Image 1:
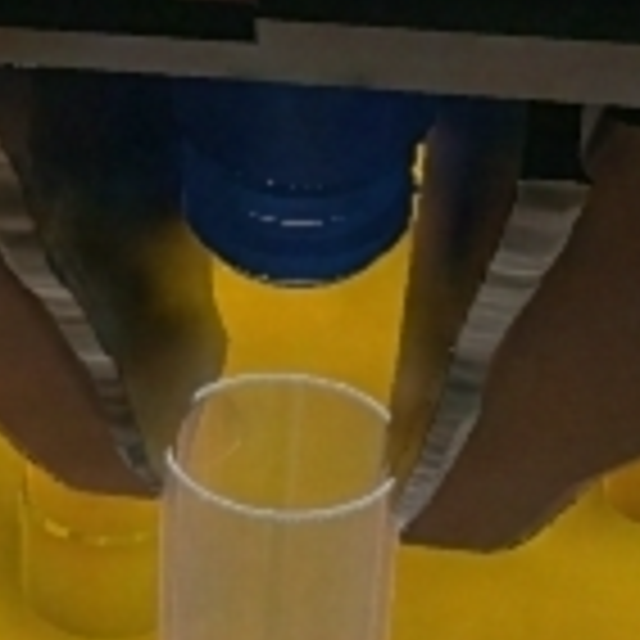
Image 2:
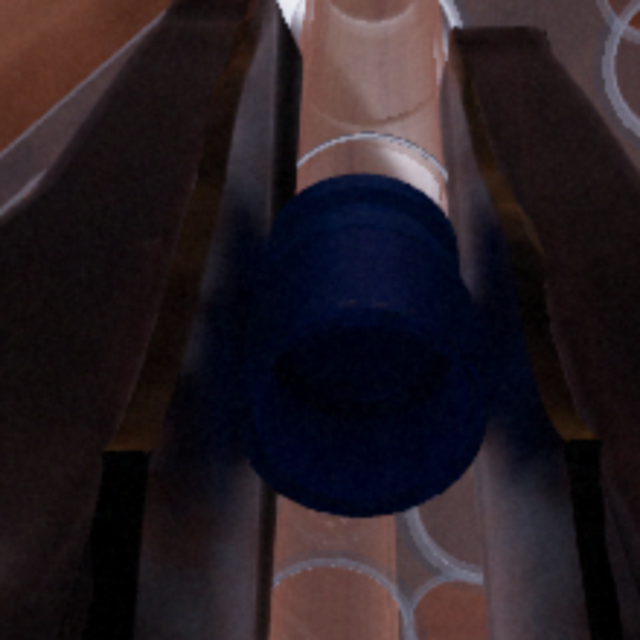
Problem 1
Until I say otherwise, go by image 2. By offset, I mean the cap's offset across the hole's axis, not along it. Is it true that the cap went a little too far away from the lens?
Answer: No
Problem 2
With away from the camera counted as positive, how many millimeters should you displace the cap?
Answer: 3.1 mm
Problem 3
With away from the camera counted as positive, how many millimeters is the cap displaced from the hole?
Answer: -3.1 mm
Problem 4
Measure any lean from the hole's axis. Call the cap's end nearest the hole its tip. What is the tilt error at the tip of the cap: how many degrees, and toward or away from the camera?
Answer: 12° toward the camera
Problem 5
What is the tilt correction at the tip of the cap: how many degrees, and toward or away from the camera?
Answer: 12° away from the camera
